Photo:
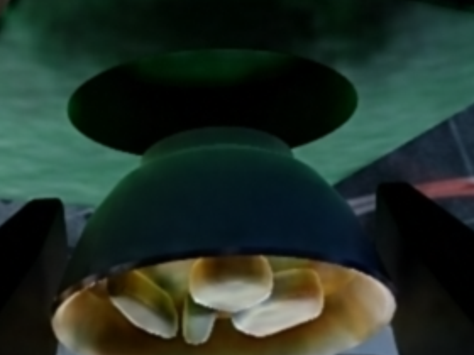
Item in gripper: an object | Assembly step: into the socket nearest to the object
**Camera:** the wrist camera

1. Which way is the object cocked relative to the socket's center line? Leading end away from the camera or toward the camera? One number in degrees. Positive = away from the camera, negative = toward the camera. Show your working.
If it were straight, the object would be seen about 72° from end-on
It's seen about 64° from end-on
Its tail end leans 72 - 64 = 8° toward the camera, so its leading end points away from the camera
Answer: 8
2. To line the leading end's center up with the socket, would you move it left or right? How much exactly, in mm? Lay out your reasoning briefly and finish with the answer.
Leading end at [216, 164], socket at [213, 111]
Gap along the axis ≈ 7.3 mm
Pushed straight in, it lands at [214, 112]
Its miss has a component of 1.8 px right
Scale that way ≈ 7.07 px/mm
Offset = 1.8 / 7.07 = 0.3 mm
Answer: 0.3 mm left
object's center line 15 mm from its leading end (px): [222, 277]
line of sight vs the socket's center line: 69°
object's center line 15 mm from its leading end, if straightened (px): [221, 282]
